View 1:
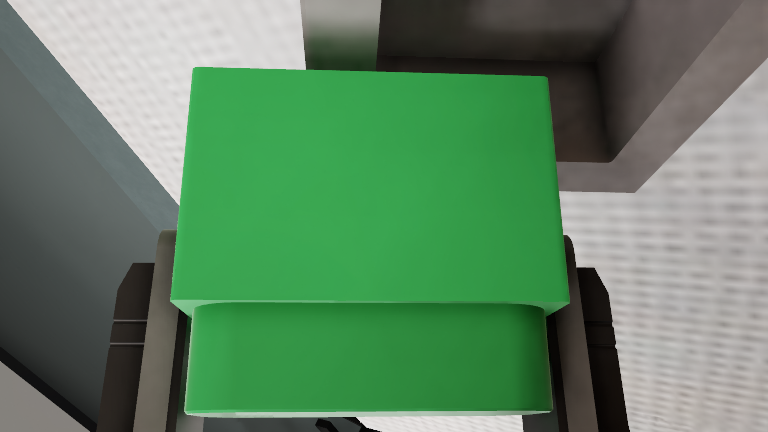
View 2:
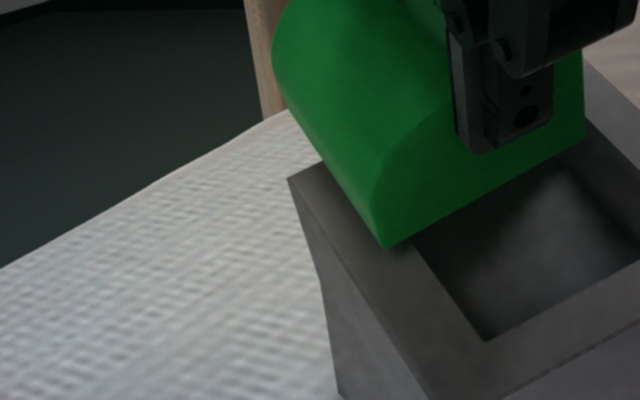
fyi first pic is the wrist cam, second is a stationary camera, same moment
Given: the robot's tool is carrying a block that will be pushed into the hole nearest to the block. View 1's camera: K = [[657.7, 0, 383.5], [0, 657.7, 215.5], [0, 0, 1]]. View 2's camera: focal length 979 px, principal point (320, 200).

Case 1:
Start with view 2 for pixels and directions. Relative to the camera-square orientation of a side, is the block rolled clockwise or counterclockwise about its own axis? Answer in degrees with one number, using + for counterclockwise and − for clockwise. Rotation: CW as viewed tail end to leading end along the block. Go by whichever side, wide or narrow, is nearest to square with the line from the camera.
20
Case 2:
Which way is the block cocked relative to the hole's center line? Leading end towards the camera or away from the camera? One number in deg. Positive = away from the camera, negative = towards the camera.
2
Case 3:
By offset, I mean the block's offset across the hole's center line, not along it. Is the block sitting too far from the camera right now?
Yes
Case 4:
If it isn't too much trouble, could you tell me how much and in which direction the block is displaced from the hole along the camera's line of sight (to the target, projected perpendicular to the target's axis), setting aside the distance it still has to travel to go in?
24.7 mm away from the camera
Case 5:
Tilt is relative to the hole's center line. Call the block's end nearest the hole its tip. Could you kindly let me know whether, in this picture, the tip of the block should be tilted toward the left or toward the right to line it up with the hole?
The tip should be tilted toward the left.
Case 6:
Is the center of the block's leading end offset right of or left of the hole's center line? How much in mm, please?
left, 23.4 mm
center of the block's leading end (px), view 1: (366, 146)
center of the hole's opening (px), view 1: (521, 91)
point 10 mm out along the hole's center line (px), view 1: (526, 132)
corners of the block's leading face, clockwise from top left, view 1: (190, 66), (549, 76), (478, 197), (241, 194)
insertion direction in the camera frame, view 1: [0.00, -0.92, 0.39]
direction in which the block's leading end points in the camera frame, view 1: [-0.01, -0.95, 0.32]
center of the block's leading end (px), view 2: (428, 120)
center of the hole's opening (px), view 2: (522, 202)
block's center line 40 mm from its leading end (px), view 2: (403, 17)
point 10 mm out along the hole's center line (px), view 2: (521, 178)
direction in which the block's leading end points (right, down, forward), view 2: [0.24, 0.58, 0.78]
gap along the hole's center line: 9.2 mm
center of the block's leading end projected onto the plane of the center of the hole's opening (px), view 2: (431, 142)
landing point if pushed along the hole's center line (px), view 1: (366, 110)
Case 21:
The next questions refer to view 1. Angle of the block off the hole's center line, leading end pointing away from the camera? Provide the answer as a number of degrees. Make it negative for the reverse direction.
-4
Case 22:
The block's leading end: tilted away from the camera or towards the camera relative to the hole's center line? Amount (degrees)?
towards, 4°
